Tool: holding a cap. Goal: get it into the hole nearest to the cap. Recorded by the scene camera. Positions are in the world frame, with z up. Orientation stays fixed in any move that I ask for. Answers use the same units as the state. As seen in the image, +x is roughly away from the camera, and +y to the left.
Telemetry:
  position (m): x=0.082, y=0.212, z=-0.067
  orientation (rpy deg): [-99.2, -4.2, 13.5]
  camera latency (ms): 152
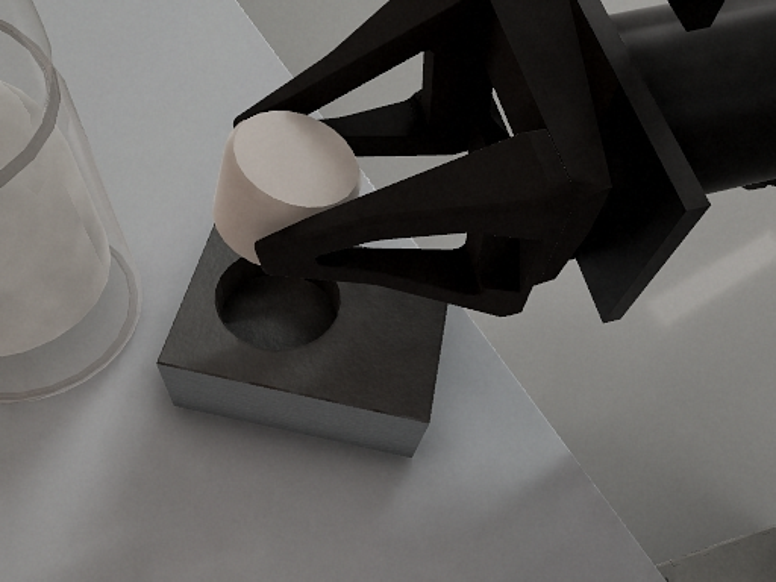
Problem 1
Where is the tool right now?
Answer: x=0.082, y=0.212, z=-0.067

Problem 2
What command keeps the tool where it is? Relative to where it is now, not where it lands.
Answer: x=0.000, y=0.000, z=0.000

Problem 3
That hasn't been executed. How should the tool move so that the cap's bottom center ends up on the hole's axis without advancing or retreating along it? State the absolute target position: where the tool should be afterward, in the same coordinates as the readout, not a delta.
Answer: x=0.077, y=0.212, z=-0.067
